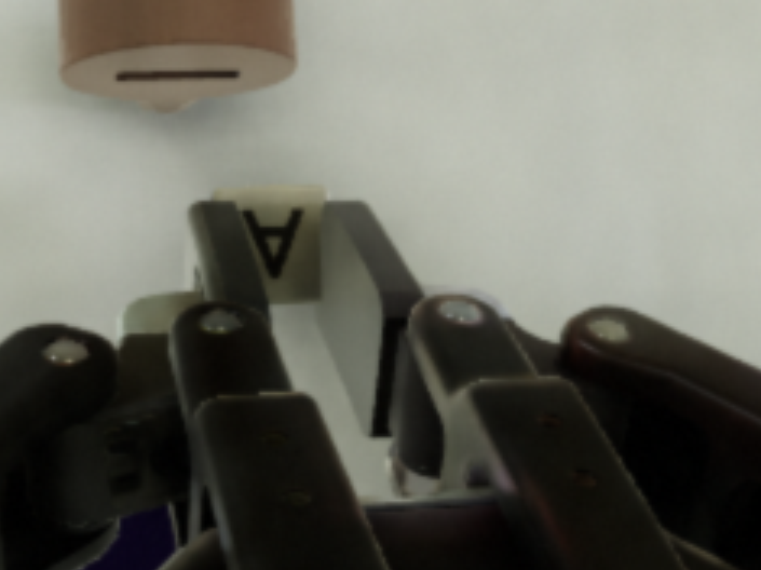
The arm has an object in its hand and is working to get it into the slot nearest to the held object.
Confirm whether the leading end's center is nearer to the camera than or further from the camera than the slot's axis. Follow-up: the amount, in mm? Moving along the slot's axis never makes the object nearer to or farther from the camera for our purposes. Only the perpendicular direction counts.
Hard to tell from this view: probably between 0.0 mm and 10.0 mm further. I'd look again from closer, or from another side.

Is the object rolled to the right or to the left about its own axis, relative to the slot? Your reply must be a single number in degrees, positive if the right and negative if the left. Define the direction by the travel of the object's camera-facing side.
-1

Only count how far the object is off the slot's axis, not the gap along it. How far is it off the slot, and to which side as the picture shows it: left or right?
14.0 mm to the right

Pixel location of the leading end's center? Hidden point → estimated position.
[269, 186]

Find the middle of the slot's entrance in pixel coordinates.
[178, 75]

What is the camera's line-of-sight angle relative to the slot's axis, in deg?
77 deg

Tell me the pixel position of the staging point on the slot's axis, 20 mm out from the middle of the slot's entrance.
[183, 197]

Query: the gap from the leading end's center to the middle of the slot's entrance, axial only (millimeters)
18.1 mm

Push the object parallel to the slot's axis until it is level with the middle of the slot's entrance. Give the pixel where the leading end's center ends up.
[263, 79]
